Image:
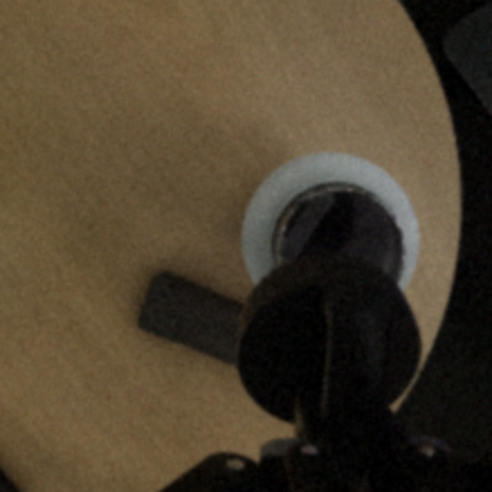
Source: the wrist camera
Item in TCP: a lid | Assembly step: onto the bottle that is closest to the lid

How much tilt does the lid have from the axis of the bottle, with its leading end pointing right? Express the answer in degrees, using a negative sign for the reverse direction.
-2
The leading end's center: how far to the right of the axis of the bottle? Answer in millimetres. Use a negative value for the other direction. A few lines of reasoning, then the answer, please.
Leading end at [324, 329], bottle at [342, 252]
Gap along the axis ≈ 28.8 mm
Pushed straight on, it lands at [318, 310]
Its miss has a component of 20.8 px left
Scale that way ≈ 2.25 px/mm
Offset = 20.8 / 2.25 = 9.2 mm
Final answer: -9.2
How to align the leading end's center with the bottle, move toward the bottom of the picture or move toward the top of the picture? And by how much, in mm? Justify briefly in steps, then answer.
Leading end at [324, 329], bottle at [342, 252]
Gap along the axis ≈ 28.8 mm
Pushed straight on, it lands at [318, 310]
Its miss has a component of 59.3 px toward the bottom of the picture
Scale that way ≈ 2.22 px/mm
Offset = 59.3 / 2.22 = 26.7 mm
Final answer: up, 26.7 mm
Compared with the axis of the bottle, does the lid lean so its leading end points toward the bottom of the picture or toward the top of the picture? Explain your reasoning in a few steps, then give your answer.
Leading end at [324, 329]
50 mm back along its center line: [341, 418]
If it were straight, that would be at [340, 377]
The difference has a component of 43.9 px toward the bottom of the picture
At about 2.94 px/mm, that's 43.9 / 2.94 = 14.9 mm
Its back end leans asin(14.9 / 50) = 17° that way, so its leading end points toward the top of the picture
Final answer: up
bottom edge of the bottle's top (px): [338, 316]
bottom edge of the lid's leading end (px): [316, 394]
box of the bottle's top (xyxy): [276, 187, 405, 315]
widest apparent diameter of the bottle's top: 130 px
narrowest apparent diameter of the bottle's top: 127 px
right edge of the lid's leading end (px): [407, 331]
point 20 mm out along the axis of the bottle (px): [349, 259]
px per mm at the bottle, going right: 2.3
